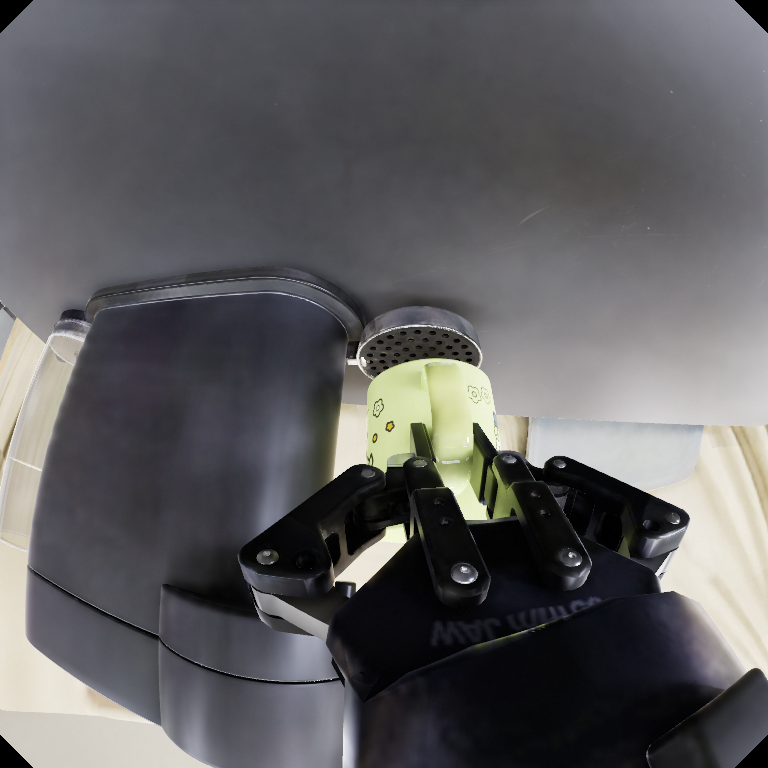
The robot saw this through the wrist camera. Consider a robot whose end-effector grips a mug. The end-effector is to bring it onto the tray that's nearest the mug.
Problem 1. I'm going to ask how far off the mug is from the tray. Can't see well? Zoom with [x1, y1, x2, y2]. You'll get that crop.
[320, 240, 650, 570]
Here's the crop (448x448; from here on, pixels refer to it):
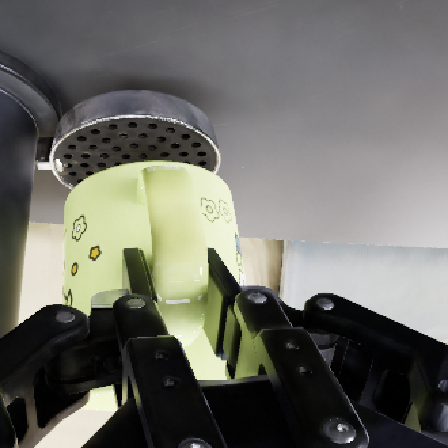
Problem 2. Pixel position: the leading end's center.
[148, 206]
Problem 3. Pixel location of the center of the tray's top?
[127, 166]
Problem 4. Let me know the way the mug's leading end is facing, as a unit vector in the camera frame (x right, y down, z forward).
[0.00, -0.86, 0.51]
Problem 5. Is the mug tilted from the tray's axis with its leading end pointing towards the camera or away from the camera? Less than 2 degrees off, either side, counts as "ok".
Away
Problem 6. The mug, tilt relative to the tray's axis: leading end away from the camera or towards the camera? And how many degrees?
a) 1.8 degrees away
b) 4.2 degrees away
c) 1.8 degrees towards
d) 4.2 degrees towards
b
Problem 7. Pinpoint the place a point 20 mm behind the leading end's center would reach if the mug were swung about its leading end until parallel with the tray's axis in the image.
[148, 244]
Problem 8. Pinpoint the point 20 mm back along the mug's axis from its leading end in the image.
[150, 243]
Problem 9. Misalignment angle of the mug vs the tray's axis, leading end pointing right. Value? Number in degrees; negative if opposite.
-3.6
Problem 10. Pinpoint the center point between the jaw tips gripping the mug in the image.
[167, 273]
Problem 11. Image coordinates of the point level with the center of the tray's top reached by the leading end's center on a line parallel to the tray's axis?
[147, 165]
